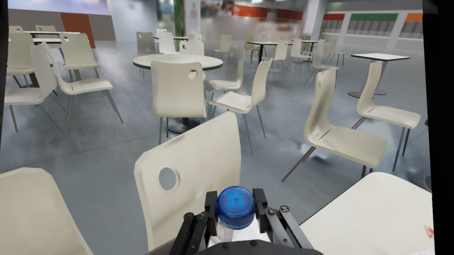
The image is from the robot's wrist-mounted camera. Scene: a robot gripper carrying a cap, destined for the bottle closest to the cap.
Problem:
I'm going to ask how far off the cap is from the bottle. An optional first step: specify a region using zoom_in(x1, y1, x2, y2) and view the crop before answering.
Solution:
zoom_in(180, 155, 280, 255)
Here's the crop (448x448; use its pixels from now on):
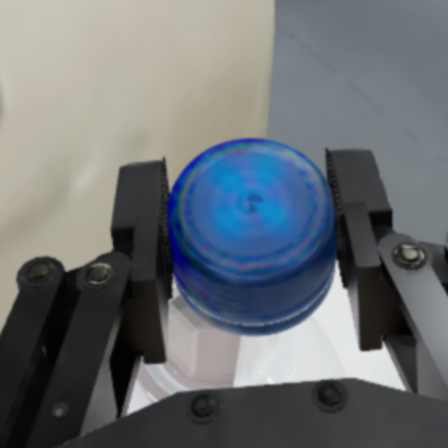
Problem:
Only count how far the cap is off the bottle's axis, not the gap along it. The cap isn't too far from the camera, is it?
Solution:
No, it isn't.
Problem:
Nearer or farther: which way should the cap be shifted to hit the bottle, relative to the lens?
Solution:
Farther
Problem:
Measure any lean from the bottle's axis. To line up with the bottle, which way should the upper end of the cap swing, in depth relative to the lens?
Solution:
Away from the lens
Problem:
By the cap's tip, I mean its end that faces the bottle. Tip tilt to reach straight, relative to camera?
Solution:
7° toward the camera.
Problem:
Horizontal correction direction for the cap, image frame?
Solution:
left
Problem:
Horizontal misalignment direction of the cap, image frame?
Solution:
right
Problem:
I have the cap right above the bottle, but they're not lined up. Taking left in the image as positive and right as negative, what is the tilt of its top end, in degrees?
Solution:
6°
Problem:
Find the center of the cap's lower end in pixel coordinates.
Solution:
(253, 257)
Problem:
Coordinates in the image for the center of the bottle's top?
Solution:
(220, 279)
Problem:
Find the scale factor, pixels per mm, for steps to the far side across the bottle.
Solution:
4.3
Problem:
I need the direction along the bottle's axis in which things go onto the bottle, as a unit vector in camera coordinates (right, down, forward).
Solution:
[-0.05, 0.88, 0.46]
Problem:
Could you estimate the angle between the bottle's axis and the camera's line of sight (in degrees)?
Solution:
38
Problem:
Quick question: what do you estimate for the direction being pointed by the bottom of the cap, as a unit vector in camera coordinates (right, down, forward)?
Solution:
[0.06, 0.83, 0.56]
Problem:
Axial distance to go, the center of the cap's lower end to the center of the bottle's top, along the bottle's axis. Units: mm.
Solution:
11 mm
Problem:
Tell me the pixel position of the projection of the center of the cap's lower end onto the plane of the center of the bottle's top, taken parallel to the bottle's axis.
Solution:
(249, 294)
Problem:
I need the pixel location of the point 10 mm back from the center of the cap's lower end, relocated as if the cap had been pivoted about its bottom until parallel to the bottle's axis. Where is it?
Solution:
(257, 220)
